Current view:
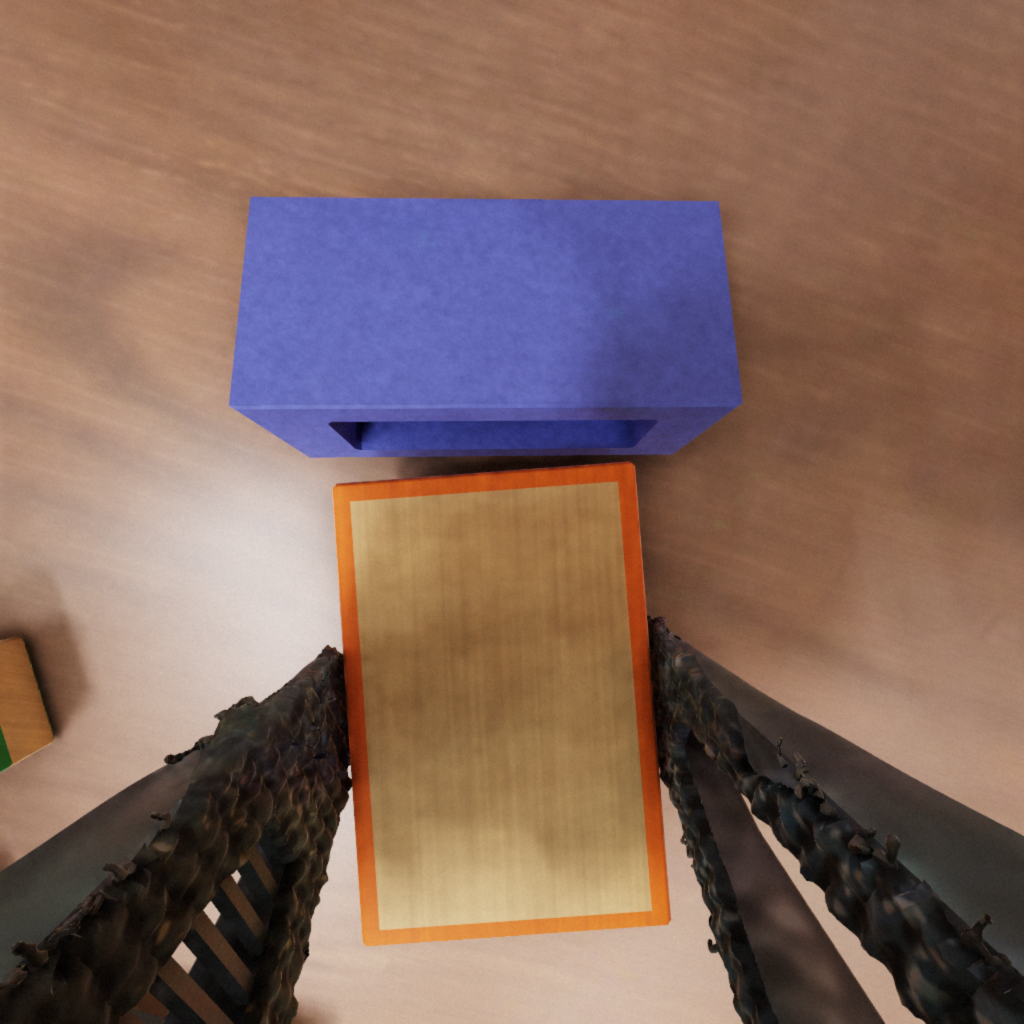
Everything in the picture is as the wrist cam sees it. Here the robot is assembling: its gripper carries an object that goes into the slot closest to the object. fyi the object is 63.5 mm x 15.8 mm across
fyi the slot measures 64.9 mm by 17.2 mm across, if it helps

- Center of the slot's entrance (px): (495, 436)
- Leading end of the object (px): (485, 475)
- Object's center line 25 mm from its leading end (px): (493, 586)
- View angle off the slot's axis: 70°
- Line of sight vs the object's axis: 84°
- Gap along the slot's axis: 0.0072 m
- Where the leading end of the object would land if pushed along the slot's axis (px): (484, 445)

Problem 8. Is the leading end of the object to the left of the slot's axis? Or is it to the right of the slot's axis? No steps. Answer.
Left

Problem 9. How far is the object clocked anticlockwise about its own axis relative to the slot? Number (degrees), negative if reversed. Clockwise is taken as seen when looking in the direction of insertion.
2

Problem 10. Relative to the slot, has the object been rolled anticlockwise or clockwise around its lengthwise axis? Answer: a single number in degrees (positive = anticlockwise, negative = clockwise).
2

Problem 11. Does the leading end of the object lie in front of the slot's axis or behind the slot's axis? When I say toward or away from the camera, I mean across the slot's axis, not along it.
Behind

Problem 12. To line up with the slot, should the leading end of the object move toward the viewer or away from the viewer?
Toward

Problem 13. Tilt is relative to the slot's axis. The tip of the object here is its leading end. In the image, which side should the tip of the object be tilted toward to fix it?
Right

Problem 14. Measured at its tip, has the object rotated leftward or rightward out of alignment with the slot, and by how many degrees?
Leftward, 4°

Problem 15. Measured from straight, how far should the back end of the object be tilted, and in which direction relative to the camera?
8°, toward the camera
